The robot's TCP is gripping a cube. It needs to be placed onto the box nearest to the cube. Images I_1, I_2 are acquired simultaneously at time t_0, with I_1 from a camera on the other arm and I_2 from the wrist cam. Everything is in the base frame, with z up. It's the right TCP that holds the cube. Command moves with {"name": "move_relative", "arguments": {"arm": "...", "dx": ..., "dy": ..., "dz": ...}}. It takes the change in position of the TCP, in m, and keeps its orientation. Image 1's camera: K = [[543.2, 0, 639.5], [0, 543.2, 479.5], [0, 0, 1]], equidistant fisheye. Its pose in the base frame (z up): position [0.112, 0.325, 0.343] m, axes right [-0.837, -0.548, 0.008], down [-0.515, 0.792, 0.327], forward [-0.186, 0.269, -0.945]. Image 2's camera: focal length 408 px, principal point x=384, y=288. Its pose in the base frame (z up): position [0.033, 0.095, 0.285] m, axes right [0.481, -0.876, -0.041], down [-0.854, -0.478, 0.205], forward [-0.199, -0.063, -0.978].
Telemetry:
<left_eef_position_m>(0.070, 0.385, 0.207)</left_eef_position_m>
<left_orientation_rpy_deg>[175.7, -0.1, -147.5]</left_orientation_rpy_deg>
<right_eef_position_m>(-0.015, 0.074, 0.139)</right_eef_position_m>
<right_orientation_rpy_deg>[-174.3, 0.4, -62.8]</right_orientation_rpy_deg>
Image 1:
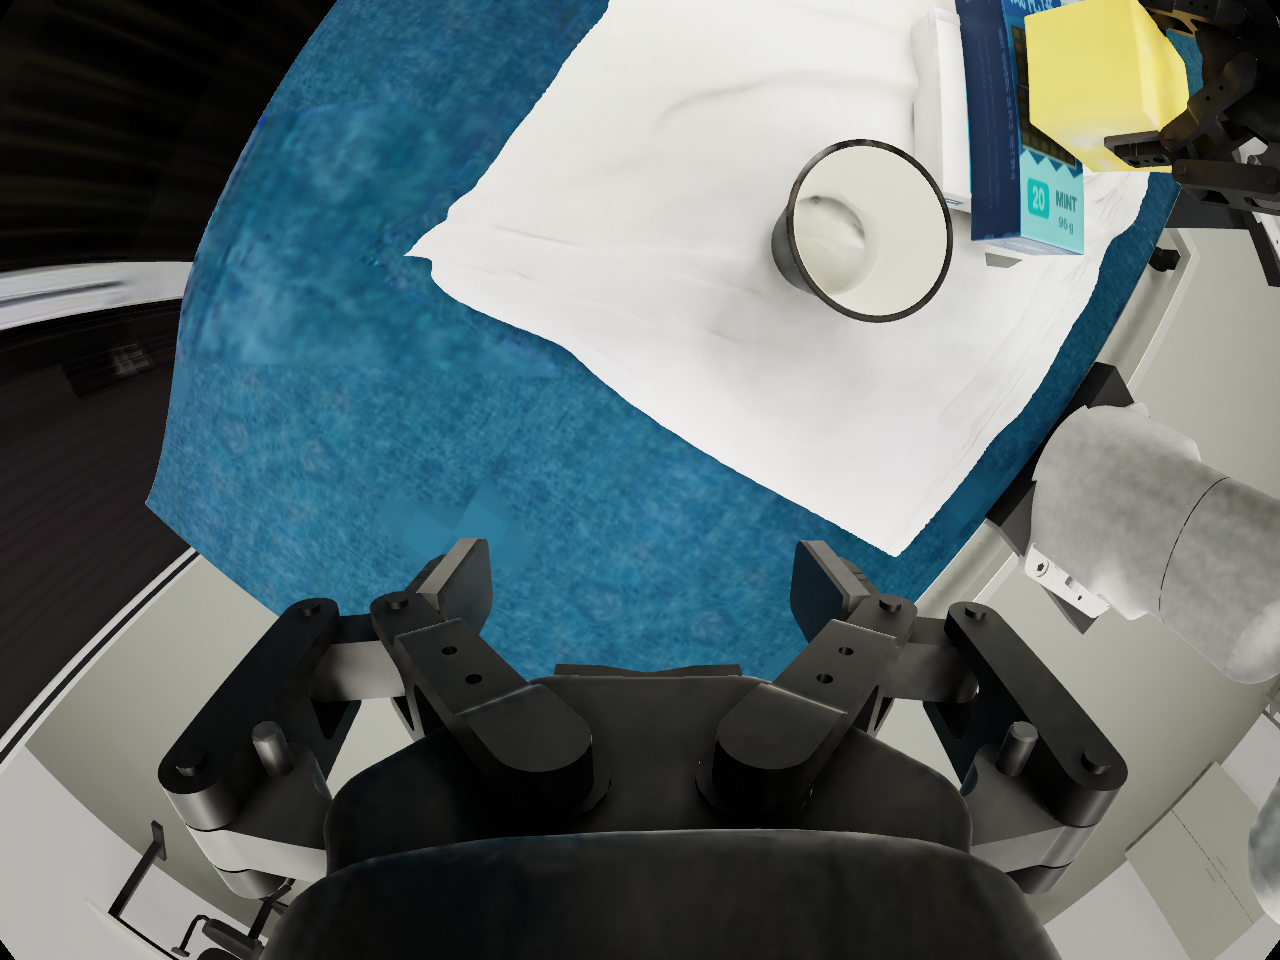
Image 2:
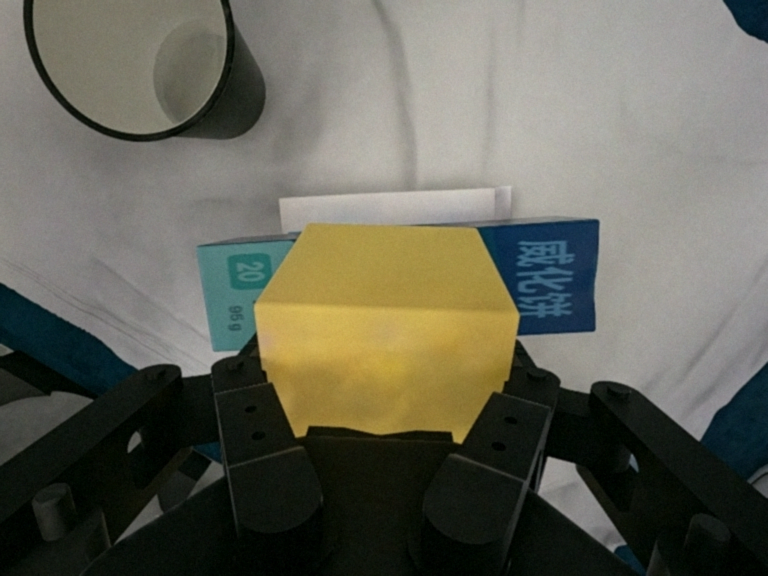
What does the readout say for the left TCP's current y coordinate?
0.385 m

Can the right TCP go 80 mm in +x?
{"name": "move_relative", "arguments": {"arm": "right", "dx": 0.080, "dy": 0.000, "dz": 0.000}}
